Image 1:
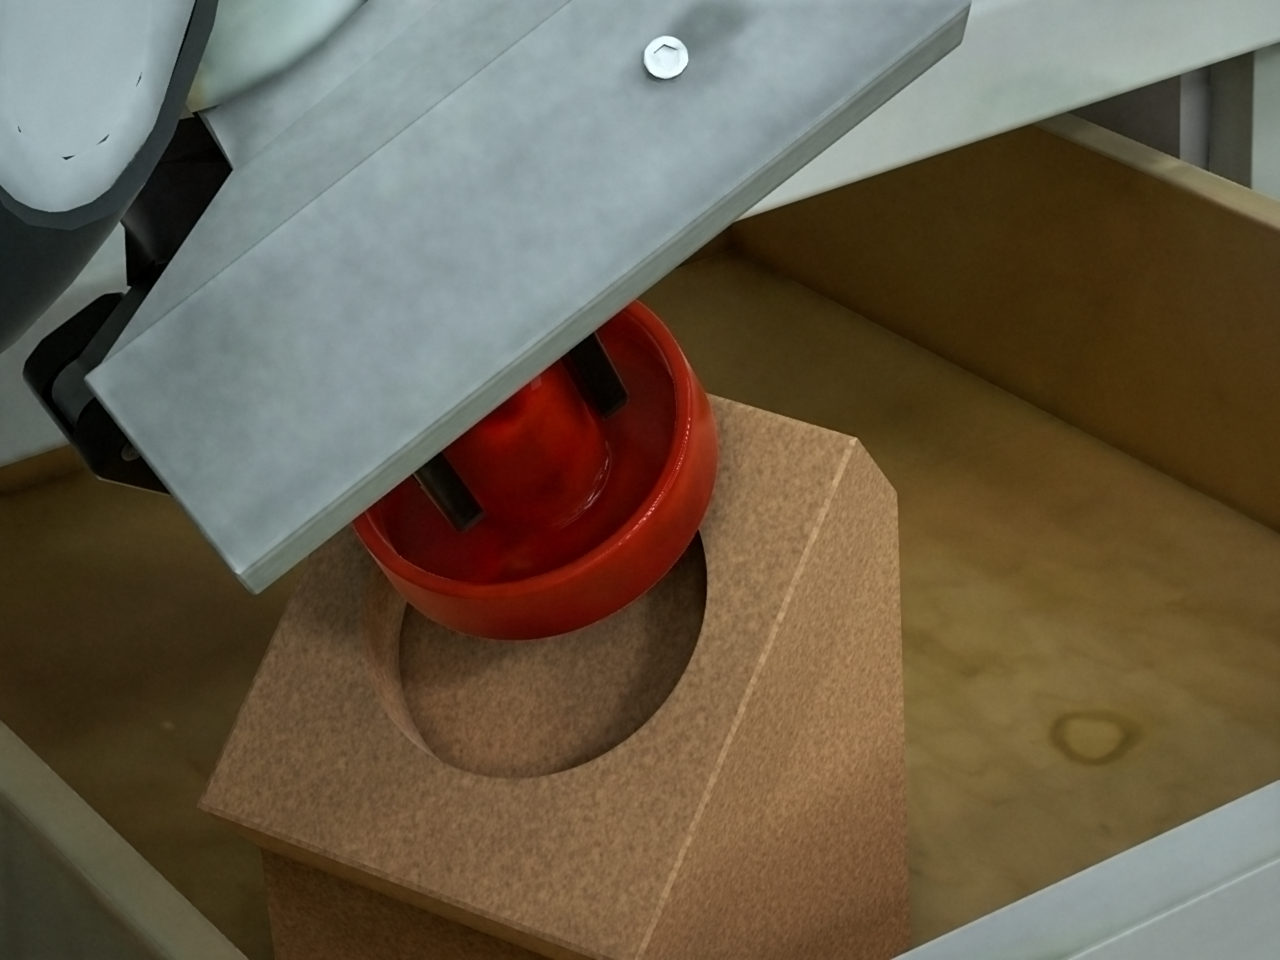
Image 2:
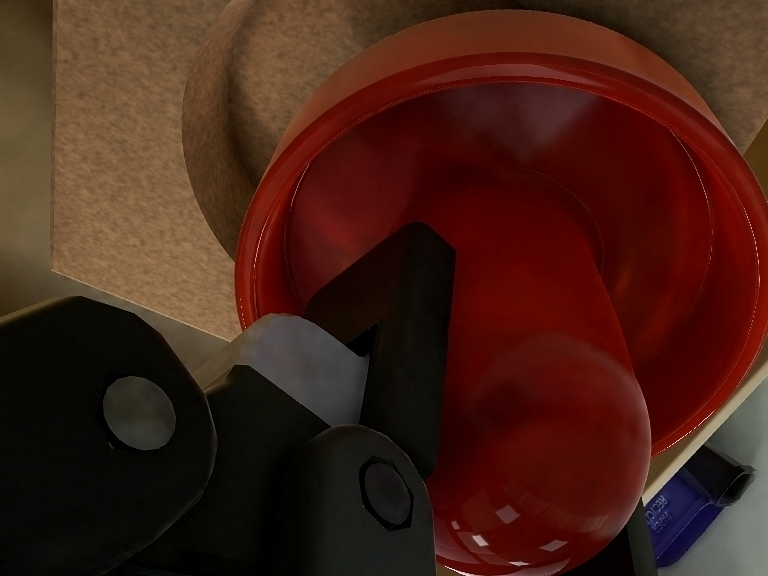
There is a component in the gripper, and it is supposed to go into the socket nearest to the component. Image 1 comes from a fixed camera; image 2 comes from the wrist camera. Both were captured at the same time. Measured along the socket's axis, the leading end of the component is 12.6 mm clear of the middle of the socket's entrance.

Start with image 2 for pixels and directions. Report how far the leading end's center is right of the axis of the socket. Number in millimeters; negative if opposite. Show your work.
Leading end at (490, 246), socket at (377, 176)
Gap along the axis ≈ 12.6 mm
Pushed straight in, it lands at (498, 211)
Its miss has a component of 125.3 px right
Scale that way ≈ 5.62 px/mm
Offset = 125.3 / 5.62 = 22.3 mm
Answer: 22.3
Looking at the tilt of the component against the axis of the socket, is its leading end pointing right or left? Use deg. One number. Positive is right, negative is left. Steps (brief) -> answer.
Leading end at (490, 246)
50 mm back along its center line: (503, 492)
If it were straight, that would be at (436, 480)
The difference has a component of 66.1 px right
At about 9.45 px/mm, that's 66.1 / 9.45 = 7.0 mm
Its rear end leans asin(7.0 / 50) = 8° that way, so its leading end points left
Answer: -8
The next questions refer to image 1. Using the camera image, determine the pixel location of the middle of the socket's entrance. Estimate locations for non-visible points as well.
(531, 600)
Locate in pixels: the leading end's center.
(543, 479)
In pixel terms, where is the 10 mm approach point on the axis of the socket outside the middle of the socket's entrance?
(514, 585)
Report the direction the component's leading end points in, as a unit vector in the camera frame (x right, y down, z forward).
[0.28, 0.48, 0.83]
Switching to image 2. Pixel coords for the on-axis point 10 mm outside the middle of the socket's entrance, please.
(363, 201)
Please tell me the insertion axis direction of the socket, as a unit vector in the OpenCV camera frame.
[0.23, -0.54, 0.81]
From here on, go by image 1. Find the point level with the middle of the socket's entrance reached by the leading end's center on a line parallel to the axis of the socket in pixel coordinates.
(564, 500)
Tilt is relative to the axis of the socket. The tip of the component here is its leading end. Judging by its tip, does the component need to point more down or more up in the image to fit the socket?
up
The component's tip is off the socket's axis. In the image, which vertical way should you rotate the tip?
Up
